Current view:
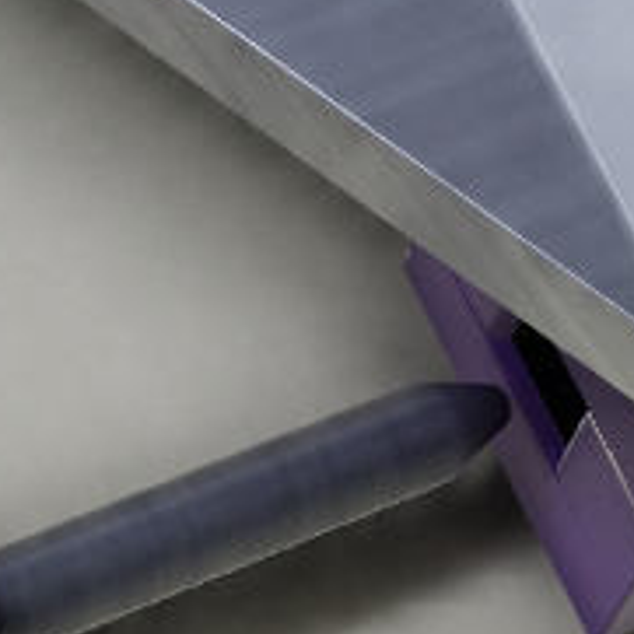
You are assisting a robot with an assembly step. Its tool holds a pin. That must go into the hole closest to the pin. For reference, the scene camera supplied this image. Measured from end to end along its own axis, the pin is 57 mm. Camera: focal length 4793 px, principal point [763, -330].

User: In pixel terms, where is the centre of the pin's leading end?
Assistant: [504, 401]
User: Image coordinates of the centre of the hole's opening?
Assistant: [541, 372]
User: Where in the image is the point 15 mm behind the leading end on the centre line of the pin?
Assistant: [223, 515]
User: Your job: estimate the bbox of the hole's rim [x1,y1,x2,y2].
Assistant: [500, 289, 583, 455]
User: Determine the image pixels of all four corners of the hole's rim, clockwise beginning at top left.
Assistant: [525, 289], [583, 400], [556, 455], [500, 345]
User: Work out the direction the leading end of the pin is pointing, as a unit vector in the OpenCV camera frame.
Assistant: [0.85, -0.29, 0.44]
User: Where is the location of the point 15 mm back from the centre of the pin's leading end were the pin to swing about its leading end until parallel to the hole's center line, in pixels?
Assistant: [221, 511]
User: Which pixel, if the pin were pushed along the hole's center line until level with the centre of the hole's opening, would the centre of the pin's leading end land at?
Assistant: [533, 390]
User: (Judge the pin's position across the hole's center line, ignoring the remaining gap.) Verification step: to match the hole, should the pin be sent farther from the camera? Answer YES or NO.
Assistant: NO
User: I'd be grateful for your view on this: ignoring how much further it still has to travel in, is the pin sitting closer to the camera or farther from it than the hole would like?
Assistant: farther
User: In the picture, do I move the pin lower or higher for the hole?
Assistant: Move it higher in the picture.
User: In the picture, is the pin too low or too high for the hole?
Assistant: It's too low in the picture.
